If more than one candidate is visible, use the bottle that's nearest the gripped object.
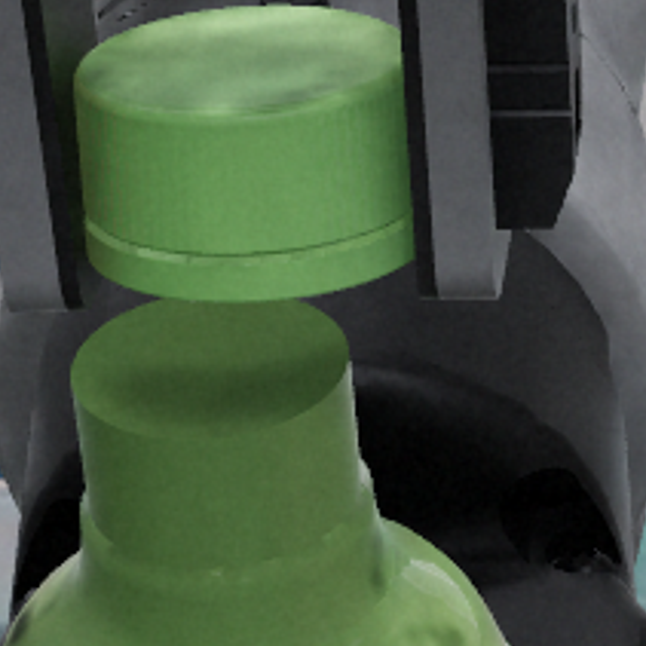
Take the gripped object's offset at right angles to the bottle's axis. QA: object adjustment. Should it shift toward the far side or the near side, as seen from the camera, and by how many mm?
Far side, 7.1 mm
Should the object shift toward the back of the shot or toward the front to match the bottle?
Toward the back
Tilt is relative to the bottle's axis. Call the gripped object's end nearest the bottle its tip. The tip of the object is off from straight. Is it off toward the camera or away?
toward
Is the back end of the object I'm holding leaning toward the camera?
No.
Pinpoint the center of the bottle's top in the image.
[210, 362]
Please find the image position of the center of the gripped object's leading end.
[261, 240]
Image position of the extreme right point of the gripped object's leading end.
[435, 225]
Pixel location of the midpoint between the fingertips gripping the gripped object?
[260, 197]
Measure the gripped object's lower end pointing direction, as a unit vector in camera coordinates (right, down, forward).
[0.04, 0.89, 0.44]
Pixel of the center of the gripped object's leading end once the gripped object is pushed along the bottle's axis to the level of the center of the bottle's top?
[280, 396]
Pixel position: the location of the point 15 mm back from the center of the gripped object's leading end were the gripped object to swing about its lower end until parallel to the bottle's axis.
[243, 88]
